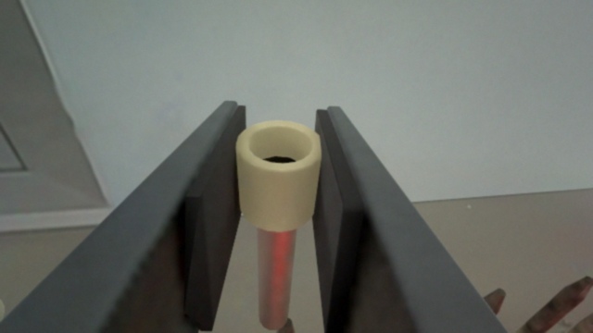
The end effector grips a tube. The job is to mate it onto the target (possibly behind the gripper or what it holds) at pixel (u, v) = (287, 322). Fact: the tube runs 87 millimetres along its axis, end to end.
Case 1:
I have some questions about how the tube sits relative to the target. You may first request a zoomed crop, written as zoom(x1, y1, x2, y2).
zoom(210, 233, 310, 333)
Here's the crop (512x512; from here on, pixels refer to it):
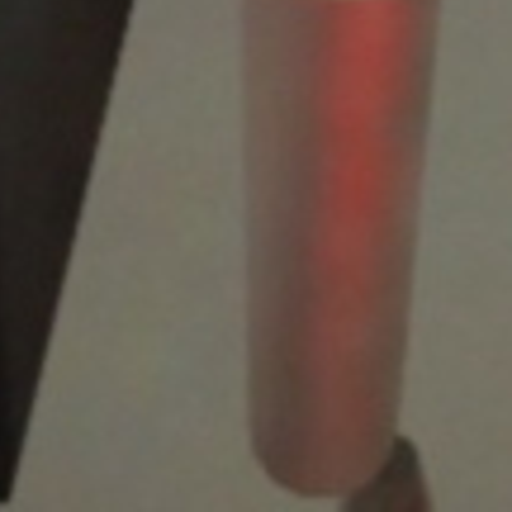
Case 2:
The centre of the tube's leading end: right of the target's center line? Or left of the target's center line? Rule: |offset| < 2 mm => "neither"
left
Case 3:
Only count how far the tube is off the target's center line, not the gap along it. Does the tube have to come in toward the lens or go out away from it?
in
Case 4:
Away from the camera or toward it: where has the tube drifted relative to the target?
Away from it
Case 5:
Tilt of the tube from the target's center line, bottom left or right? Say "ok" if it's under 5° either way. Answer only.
ok
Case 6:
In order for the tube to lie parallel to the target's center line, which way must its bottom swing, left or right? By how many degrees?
0°
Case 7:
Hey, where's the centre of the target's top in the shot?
(393, 458)
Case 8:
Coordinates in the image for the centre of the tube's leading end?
(323, 421)
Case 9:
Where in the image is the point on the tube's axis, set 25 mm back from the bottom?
(330, 250)
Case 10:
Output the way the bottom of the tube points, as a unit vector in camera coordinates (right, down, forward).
[-0.07, 0.78, 0.62]
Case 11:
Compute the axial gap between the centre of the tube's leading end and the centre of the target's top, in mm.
2.0
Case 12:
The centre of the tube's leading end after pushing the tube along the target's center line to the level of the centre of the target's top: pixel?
(323, 433)
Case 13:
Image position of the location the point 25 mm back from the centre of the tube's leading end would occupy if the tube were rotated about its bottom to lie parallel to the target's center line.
(332, 246)
